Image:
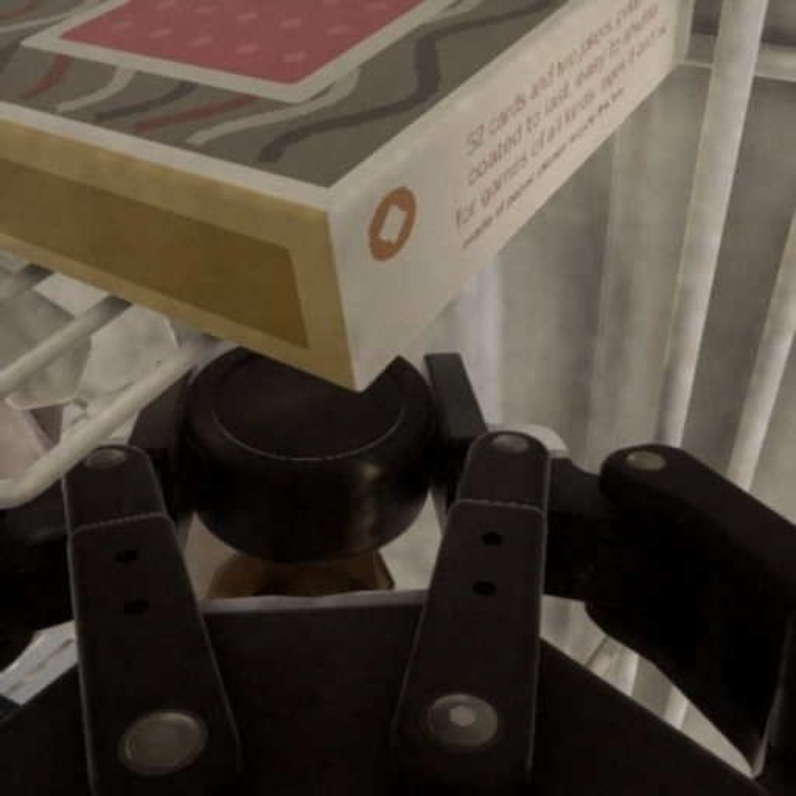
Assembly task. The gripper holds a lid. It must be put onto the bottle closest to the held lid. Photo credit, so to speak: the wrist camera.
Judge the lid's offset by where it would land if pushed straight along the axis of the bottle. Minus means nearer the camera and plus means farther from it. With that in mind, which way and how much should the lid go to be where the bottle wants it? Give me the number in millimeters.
-6 mm

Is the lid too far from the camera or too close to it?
Too far from the camera, by 6 mm.

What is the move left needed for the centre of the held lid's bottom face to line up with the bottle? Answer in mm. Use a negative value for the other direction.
7

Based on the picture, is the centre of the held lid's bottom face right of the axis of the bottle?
yes

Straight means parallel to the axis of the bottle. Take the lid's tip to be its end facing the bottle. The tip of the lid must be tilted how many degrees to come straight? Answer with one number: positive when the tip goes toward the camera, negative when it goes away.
-4.5°

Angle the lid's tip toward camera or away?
away

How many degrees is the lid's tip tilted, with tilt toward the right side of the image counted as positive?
-7.8°

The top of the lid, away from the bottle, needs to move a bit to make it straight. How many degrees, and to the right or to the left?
7.8° to the left

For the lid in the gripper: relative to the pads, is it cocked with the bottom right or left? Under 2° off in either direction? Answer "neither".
neither

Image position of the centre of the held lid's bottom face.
(310, 477)

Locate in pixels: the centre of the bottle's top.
(298, 596)

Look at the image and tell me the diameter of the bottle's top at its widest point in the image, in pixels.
194 px

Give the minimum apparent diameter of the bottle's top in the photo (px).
156 px

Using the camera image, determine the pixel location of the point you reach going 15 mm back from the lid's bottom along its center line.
(308, 413)

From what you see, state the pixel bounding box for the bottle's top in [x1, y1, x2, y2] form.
[202, 522, 393, 683]

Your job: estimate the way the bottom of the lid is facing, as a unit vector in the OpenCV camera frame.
[-0.04, 0.81, 0.58]

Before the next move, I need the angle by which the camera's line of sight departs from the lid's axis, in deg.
49.1°

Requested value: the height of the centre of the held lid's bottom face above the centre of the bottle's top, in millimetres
26 mm

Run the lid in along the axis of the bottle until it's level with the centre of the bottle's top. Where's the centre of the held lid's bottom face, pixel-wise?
(328, 563)

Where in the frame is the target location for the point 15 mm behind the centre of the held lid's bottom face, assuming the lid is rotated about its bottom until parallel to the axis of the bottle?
(298, 419)

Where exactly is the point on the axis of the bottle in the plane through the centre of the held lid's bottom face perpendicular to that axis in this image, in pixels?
(276, 511)
